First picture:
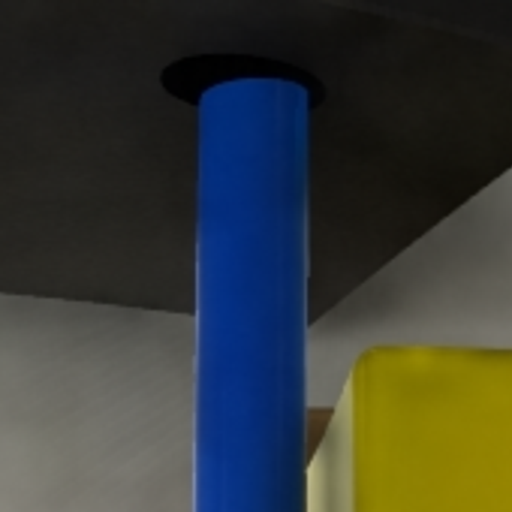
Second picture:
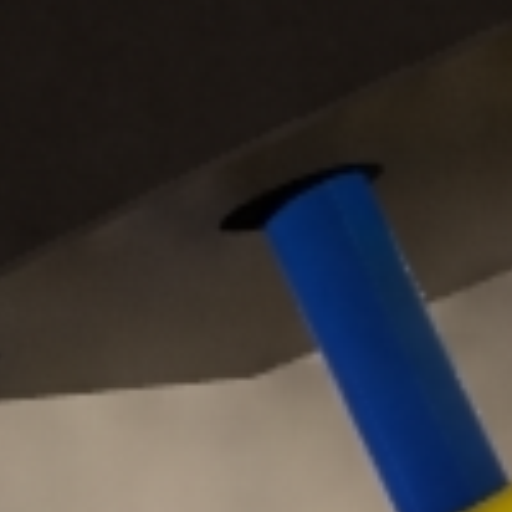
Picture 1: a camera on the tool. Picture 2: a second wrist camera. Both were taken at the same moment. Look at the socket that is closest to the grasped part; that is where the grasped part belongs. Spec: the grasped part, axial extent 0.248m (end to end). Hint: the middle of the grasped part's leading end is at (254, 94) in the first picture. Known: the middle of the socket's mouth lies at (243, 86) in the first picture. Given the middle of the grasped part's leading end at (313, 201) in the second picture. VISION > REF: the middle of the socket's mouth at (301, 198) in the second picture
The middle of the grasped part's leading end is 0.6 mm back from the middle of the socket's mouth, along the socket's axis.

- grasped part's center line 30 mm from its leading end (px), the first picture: (255, 471)
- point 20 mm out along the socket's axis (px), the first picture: (213, 327)
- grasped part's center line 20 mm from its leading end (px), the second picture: (438, 457)
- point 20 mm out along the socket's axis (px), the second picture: (397, 466)
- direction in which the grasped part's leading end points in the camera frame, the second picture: [-0.45, -0.88, 0.14]
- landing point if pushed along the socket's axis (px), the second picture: (310, 193)
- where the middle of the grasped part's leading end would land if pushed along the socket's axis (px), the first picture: (255, 87)

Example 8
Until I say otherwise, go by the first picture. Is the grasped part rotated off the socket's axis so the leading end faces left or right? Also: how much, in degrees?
left, 6.3°

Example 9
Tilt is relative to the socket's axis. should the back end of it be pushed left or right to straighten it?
left

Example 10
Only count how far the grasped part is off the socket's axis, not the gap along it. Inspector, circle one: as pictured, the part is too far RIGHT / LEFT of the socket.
Right

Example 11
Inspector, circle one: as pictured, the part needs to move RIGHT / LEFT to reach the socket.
Left

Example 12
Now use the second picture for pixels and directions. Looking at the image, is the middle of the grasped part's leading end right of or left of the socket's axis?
right

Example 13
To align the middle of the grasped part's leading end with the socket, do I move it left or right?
left

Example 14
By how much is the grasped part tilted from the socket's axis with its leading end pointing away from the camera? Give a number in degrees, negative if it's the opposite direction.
2.4
